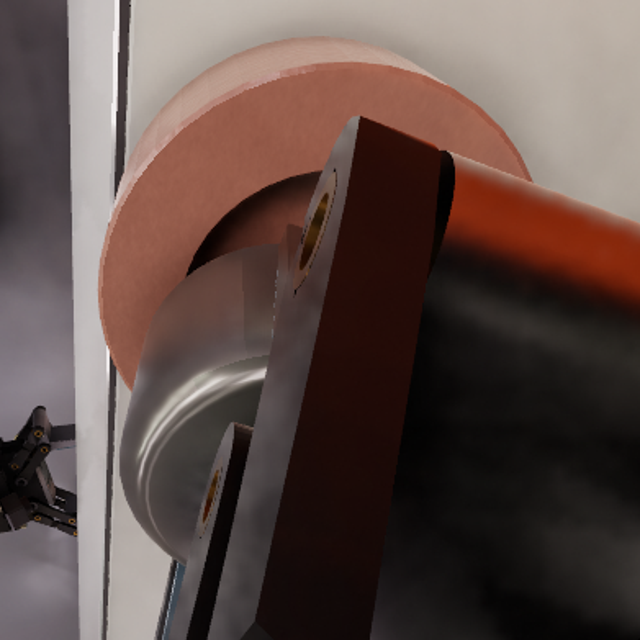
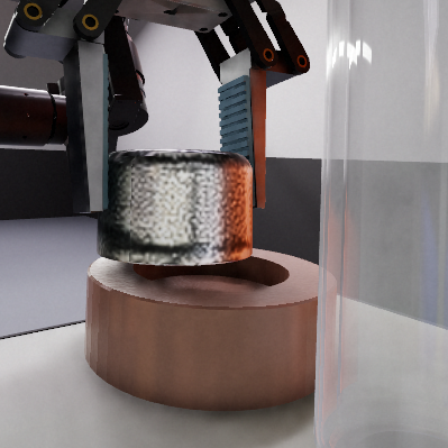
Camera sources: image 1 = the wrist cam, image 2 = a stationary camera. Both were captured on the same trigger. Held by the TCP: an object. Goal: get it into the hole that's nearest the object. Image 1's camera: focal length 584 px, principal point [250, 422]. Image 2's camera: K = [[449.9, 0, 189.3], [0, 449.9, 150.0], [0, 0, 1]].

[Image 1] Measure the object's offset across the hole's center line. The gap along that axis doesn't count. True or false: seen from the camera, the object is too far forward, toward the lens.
False

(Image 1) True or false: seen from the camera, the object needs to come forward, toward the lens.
True
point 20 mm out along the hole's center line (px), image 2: [212, 219]
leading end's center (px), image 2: [174, 251]

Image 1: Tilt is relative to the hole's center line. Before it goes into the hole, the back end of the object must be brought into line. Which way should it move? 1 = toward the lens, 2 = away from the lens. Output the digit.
2
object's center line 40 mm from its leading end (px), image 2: [176, 156]
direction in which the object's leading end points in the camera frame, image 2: [-0.01, 1.00, -0.07]
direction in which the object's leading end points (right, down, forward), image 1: [-0.02, -0.63, 0.78]

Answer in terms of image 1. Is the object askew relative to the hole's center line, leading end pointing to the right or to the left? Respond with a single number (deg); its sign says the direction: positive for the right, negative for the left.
3
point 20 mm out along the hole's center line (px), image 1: [337, 365]
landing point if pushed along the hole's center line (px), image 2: [174, 266]
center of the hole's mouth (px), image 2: [210, 267]

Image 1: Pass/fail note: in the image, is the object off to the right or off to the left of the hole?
Off to the left
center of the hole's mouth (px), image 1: [321, 315]
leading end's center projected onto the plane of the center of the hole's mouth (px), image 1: [276, 358]
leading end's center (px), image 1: [279, 373]

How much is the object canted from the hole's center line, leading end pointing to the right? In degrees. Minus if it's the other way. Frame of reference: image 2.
1
